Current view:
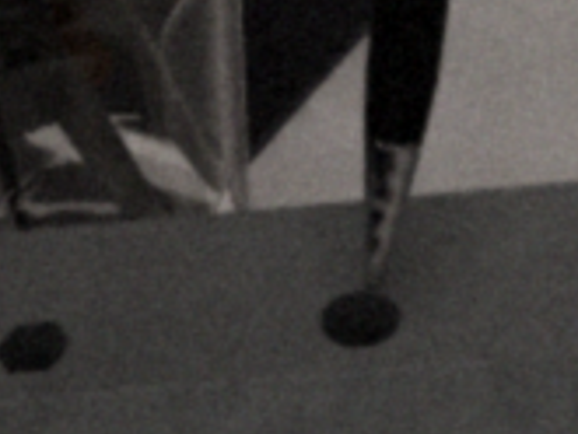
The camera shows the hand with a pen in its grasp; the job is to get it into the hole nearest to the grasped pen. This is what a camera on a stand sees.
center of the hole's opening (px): (360, 318)
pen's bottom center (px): (374, 287)
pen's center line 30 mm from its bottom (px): (404, 55)
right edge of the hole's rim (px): (401, 315)
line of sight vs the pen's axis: 65 degrees
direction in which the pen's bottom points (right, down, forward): [-0.10, 0.93, 0.35]
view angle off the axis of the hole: 47 degrees
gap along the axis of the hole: 3 mm
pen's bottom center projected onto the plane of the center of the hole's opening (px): (375, 303)
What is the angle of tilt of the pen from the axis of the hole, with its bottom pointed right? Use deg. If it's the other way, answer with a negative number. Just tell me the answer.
-11
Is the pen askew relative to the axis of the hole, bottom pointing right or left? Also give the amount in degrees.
left, 11 degrees
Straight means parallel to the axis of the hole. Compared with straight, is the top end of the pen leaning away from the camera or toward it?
Away
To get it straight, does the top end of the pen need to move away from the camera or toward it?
Toward
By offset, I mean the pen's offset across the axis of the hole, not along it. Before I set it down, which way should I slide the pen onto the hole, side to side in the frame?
Left
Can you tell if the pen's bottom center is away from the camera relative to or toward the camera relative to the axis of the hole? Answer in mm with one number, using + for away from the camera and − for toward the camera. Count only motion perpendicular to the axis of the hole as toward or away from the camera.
3
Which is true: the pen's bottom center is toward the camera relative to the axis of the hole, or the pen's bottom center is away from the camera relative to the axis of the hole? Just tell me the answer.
away
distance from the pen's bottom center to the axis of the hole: 3 mm
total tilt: 19 degrees
